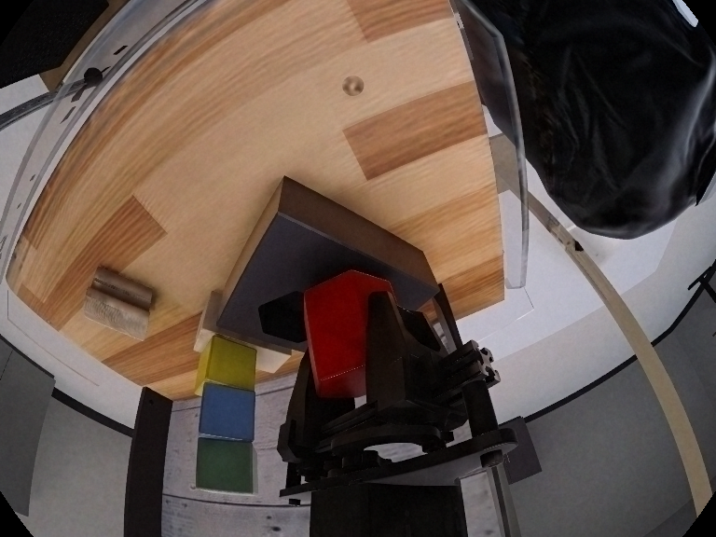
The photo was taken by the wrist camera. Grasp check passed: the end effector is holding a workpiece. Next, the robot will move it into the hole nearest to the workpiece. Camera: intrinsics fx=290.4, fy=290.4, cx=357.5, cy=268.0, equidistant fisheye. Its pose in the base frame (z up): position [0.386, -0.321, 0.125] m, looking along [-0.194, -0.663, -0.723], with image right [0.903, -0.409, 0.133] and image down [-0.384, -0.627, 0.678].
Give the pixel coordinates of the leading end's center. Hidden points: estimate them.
[345, 300]
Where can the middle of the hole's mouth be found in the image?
[297, 320]
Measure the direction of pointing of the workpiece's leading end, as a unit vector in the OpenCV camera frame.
[-0.24, -0.74, 0.63]
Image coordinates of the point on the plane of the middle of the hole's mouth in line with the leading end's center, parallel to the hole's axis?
[343, 289]
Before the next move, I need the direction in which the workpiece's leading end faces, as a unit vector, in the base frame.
[-0.06, 0.14, -0.99]
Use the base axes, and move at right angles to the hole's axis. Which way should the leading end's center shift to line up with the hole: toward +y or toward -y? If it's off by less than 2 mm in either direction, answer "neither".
-y
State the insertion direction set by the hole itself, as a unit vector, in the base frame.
[0.00, 0.00, -1.00]
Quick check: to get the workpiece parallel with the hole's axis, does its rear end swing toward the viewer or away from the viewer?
toward
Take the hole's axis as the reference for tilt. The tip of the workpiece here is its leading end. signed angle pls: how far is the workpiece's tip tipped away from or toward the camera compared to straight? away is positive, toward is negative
-6°
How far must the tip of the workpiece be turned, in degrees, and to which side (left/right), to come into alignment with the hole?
7 degrees, right
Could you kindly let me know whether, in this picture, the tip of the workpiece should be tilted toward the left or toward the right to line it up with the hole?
The tip should be tilted toward the right.
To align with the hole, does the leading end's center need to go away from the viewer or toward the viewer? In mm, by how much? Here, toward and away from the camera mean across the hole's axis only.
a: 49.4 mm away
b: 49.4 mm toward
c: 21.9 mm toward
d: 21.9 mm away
d
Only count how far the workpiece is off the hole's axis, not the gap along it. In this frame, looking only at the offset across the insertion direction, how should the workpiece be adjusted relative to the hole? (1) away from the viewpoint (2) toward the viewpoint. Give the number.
1
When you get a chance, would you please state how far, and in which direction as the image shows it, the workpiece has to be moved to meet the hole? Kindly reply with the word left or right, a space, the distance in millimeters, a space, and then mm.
left 23.8 mm
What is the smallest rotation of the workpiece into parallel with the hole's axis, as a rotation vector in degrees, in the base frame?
[-8, -3, 0]
